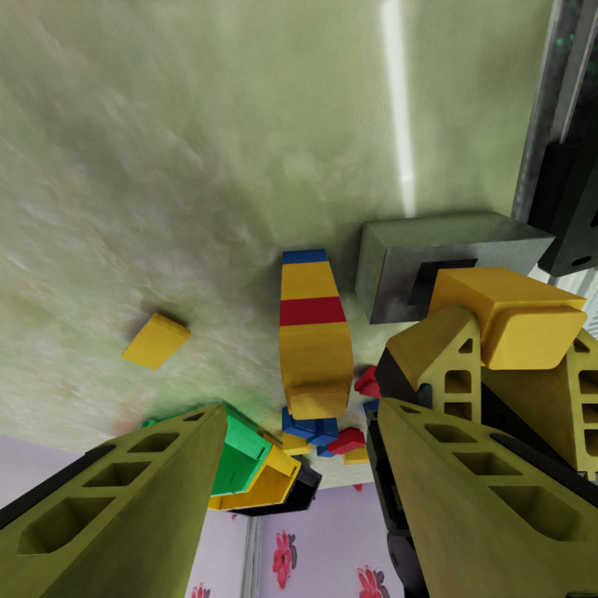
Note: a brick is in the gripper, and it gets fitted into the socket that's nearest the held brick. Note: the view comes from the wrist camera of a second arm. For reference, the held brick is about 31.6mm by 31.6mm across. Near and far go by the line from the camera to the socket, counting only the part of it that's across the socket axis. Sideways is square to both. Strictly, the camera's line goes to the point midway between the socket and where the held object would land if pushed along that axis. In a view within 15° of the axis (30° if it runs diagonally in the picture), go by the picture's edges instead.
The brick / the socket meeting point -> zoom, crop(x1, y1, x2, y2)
crop(380, 200, 570, 390)
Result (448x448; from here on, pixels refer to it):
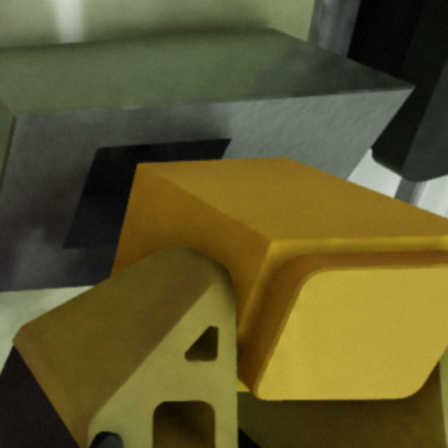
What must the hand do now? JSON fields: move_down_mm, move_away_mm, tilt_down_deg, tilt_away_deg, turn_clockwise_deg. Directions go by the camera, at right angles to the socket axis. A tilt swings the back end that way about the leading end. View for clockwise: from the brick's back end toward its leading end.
{"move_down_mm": 3.8, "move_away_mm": -2.1, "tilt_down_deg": 7, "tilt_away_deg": 12, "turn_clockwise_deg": 0}
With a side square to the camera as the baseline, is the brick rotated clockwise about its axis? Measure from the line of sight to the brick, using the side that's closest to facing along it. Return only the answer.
No
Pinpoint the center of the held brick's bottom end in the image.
[191, 223]
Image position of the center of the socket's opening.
[140, 198]
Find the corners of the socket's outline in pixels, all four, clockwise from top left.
[97, 147], [232, 138], [177, 241], [62, 249]
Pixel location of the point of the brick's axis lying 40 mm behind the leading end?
[346, 326]
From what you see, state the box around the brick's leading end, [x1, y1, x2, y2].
[108, 156, 286, 282]
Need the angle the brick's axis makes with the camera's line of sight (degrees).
42°
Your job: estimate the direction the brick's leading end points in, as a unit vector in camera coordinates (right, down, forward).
[0.05, -0.44, 0.90]
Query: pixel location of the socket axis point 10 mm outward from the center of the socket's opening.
[163, 221]
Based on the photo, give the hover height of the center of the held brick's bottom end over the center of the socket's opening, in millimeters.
13.3 mm
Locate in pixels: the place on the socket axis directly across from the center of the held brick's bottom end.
[171, 229]
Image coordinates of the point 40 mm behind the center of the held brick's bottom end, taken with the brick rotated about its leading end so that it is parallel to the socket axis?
[337, 363]
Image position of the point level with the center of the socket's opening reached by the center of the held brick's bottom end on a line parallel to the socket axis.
[158, 192]
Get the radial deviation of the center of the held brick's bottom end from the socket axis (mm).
4.4 mm
